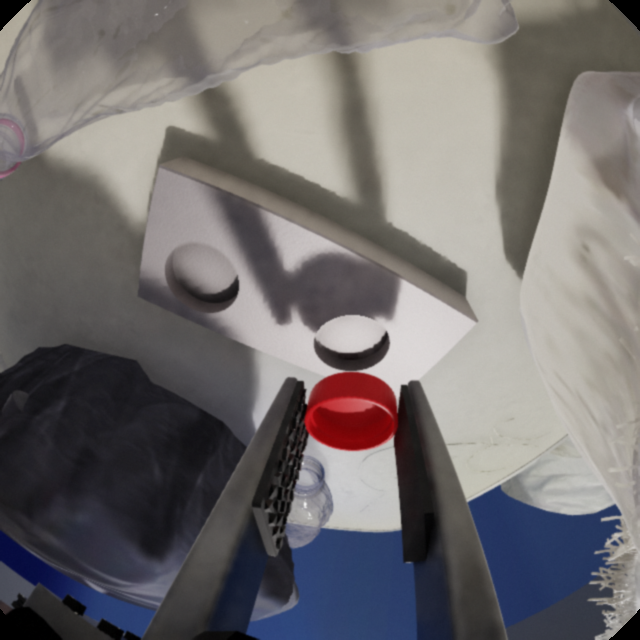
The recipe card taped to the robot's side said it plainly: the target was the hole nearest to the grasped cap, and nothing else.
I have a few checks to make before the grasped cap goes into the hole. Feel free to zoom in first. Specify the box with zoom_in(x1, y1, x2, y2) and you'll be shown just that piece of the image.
zoom_in(270, 260, 460, 450)
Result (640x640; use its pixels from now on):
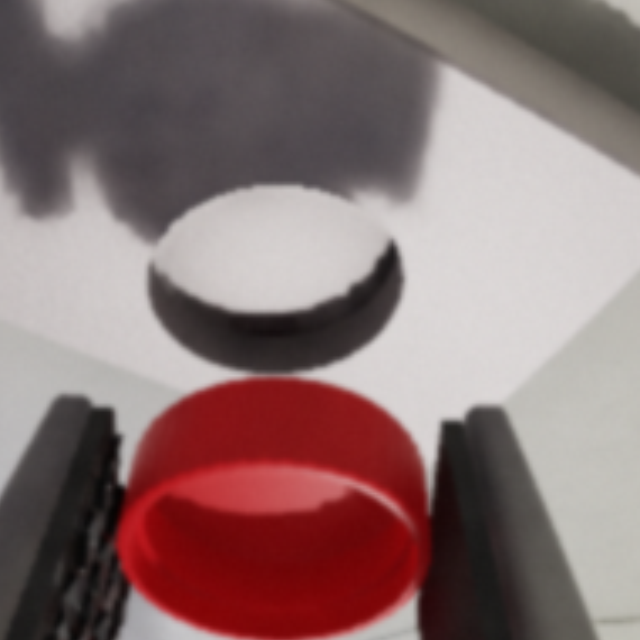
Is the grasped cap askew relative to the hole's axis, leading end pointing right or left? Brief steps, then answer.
Leading end at (278, 475)
10 mm back along its center line: (273, 552)
If it were straight, that would be at (279, 557)
The difference has a component of 5.9 px left
At about 10.32 px/mm, that's 5.9 / 10.32 = 0.6 mm
Its back end leans asin(0.6 / 10) = 3° that way, so its leading end points right
=> right
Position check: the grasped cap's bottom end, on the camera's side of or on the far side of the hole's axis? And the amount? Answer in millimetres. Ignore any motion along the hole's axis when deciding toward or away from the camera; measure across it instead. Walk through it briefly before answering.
Leading end at (278, 475), hole at (275, 288)
Gap along the axis ≈ 26.4 mm
Pushed straight in, it lands at (275, 300)
Its miss has a component of 12.4 px away from the camera
Scale that way ≈ 5.99 px/mm
Offset = 12.4 / 5.99 = 2.1 mm
=> 2.1 mm to the far side
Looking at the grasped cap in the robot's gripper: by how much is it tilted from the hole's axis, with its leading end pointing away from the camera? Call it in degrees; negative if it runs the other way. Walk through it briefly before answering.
If it were straight, the grasped cap would be seen about 54° from end-on
It's seen about 49° from end-on
Its back end leans 54 - 49 = 5° towards the camera, so its leading end points away from the camera
=> 5
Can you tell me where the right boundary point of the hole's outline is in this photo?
(403, 284)
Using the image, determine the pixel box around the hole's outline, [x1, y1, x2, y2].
[146, 185, 403, 374]
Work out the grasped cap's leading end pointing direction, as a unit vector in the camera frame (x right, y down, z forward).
[0.13, -0.55, 0.83]
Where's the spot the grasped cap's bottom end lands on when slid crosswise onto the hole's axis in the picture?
(278, 463)
